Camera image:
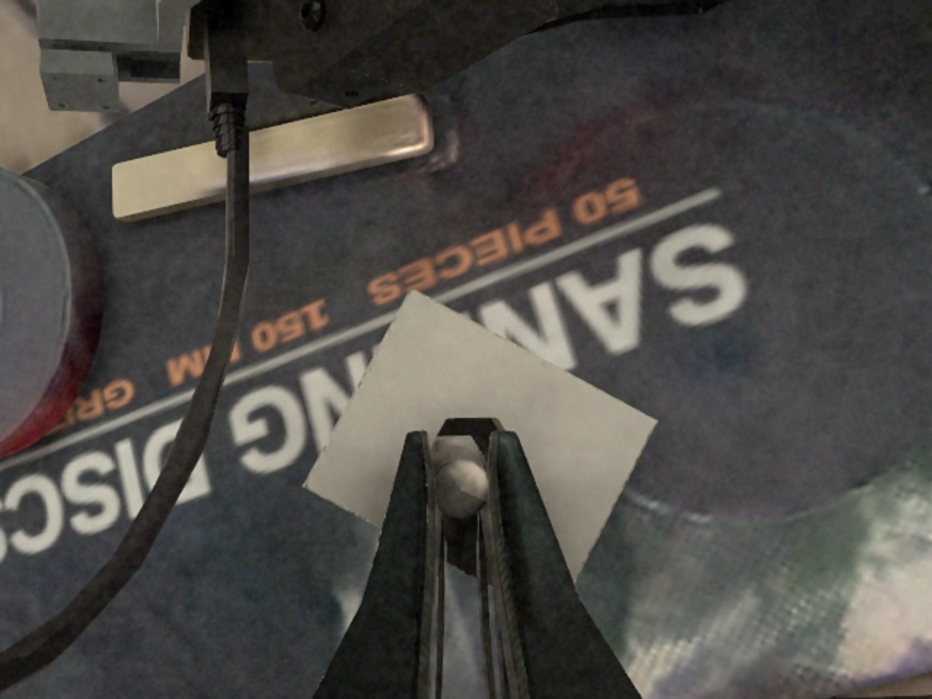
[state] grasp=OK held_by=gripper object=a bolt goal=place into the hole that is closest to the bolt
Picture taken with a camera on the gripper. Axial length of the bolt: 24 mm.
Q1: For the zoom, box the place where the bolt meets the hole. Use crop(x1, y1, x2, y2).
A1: crop(340, 350, 600, 610)
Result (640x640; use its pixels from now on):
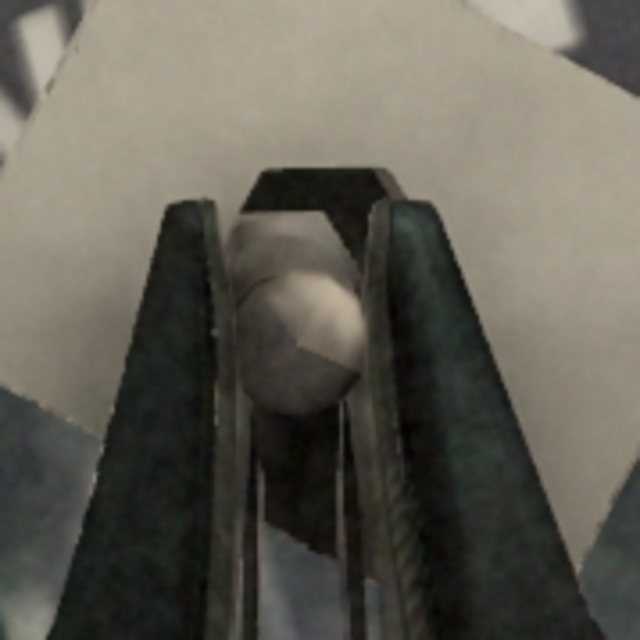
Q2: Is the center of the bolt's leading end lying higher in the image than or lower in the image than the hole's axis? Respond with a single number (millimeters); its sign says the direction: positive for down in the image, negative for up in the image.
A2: 0.6
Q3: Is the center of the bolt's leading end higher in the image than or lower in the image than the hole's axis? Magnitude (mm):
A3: Lower, 0.6 mm
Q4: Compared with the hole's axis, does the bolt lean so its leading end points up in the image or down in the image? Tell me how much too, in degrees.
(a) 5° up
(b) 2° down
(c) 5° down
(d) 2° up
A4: a
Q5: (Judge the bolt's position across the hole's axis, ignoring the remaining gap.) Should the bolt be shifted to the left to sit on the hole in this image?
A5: No
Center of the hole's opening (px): (330, 274)
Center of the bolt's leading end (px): (280, 283)
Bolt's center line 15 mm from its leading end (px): (293, 321)
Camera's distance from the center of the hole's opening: 16.0 cm
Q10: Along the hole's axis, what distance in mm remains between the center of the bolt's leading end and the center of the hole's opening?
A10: Unclear when looking along the axis: about 0 to 7 mm. A side view would settle it.
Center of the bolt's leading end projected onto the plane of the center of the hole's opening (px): (280, 283)
